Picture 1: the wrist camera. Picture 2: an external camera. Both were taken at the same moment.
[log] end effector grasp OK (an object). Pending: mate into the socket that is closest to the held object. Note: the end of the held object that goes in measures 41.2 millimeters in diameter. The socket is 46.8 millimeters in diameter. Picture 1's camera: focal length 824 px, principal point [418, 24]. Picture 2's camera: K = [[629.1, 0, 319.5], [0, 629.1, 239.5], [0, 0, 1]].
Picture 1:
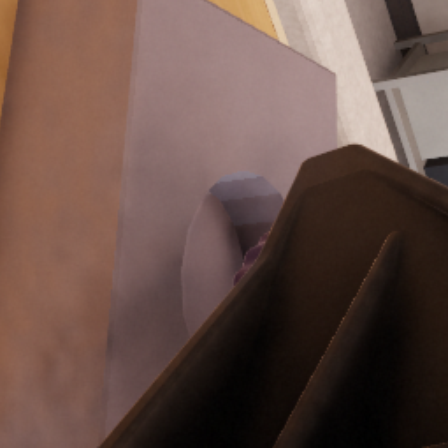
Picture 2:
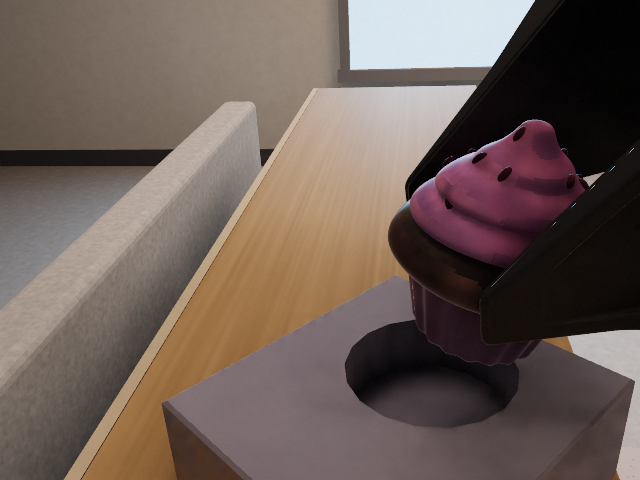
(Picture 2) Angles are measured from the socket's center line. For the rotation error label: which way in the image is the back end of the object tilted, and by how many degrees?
Right, 10°
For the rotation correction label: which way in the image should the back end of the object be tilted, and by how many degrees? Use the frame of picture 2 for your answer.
Left, 10°
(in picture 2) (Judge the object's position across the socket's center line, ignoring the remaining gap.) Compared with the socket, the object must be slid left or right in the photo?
Left
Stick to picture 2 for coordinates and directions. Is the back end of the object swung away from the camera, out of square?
No
